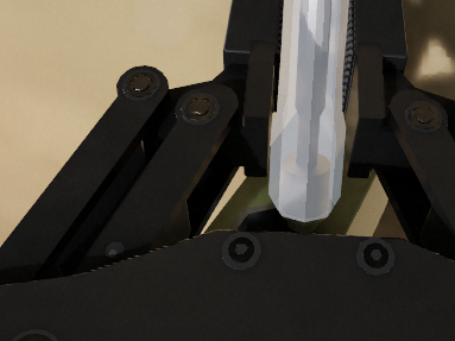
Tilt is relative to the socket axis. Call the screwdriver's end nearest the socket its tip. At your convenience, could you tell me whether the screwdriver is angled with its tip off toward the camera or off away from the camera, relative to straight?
Toward
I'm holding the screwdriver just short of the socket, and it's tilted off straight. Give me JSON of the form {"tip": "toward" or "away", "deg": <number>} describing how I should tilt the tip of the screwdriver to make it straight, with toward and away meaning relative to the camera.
{"tip": "away", "deg": 8}
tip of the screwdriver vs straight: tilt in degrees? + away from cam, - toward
-8°
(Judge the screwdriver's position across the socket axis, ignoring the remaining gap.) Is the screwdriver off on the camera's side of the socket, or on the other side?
the other side
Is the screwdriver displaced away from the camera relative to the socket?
Yes
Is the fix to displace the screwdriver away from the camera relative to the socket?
No
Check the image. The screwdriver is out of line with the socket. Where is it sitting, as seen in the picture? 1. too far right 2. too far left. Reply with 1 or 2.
1
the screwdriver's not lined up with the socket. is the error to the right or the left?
to the right
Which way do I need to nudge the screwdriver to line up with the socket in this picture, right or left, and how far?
Left, 6 mm
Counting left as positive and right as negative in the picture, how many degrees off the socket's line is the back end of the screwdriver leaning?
3°
